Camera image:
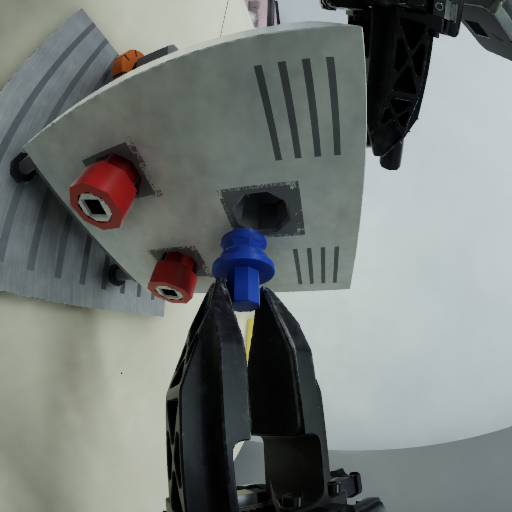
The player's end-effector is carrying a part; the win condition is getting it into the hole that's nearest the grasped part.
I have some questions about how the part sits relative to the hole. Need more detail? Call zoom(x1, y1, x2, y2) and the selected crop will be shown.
zoom(170, 170, 330, 330)
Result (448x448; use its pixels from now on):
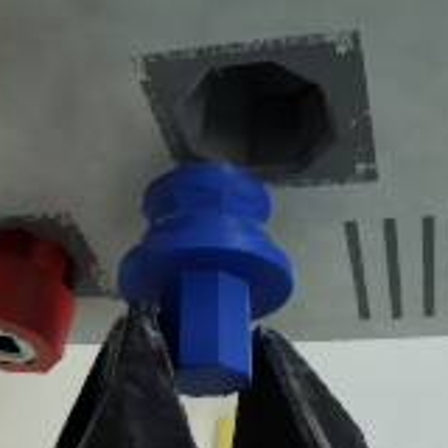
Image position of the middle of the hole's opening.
(257, 120)
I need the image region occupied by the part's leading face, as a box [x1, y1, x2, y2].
[145, 155, 267, 226]
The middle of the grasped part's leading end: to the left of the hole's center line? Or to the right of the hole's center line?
left
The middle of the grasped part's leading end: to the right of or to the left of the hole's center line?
left
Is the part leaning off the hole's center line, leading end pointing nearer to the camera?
yes
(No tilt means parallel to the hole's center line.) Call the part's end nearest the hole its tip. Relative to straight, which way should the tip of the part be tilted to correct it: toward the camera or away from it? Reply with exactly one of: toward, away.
away
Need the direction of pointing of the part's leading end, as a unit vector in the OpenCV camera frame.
[-0.02, -0.85, 0.52]
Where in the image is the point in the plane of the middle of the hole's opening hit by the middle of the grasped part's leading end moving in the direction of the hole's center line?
(210, 169)
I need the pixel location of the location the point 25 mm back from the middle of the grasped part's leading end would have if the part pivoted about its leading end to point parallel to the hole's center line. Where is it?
(180, 352)
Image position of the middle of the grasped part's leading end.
(206, 193)
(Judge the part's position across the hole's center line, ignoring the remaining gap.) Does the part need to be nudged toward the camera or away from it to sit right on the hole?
Toward it
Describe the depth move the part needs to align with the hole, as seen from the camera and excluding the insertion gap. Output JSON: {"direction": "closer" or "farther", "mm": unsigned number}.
{"direction": "closer", "mm": 11.1}
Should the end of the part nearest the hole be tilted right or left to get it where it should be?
right
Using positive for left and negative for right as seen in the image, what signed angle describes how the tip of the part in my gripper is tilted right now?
7°
